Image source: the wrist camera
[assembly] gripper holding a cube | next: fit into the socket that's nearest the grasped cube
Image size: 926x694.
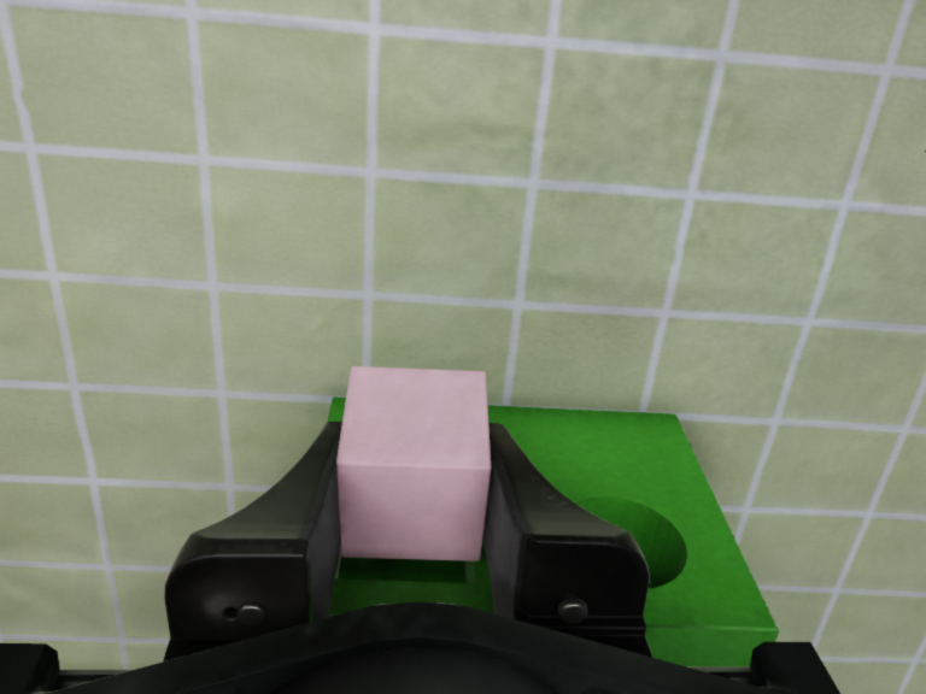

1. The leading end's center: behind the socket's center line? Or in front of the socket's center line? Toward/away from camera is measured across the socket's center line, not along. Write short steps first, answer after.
Leading end at (413, 507), socket at (405, 531)
Gap along the axis ≈ 4.9 mm
Pushed straight in, it lands at (412, 521)
Its miss has a component of 10.1 px away from the viewer
Scale that way ≈ 2.53 px/mm
Offset = 10.1 / 2.53 = 4.0 mm
Answer: Behind
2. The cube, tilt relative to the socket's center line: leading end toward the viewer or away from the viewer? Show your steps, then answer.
Leading end at (413, 507)
30 mm back along its center line: (416, 426)
If it were straight, that would be at (419, 414)
The difference has a component of 10.7 px toward the viewer
At about 2.28 px/mm, that's 10.7 / 2.28 = 4.7 mm
Its back end leans asin(4.7 / 30) = 9° that way, so its leading end points away from the viewer
Answer: Away
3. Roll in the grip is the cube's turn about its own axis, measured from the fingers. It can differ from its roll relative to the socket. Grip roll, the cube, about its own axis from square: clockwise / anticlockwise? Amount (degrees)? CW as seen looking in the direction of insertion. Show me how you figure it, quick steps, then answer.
Across its leading end, its midline runs from (347, 505) to (478, 509)
Square in the fingers, that would run from (347, 506) to (478, 508)
So it's rolled about 1° clockwise
Answer: Clockwise, 1°
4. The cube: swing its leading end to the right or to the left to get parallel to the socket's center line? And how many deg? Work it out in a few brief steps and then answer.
Leading end at (413, 507)
30 mm back along its center line: (416, 426)
If it were straight, that would be at (419, 414)
The difference has a component of 2.6 px to the left
At about 4.03 px/mm, that's 2.6 / 4.03 = 0.6 mm
Its back end leans asin(0.6 / 30) = 1° that way, so its leading end points to the right
Answer: Left, 1°
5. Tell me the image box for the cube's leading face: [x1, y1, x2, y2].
[340, 458, 480, 562]
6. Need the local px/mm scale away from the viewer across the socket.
2.6
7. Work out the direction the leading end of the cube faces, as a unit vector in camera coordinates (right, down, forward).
[-0.06, 0.79, 0.61]
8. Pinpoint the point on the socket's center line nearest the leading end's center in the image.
(406, 517)
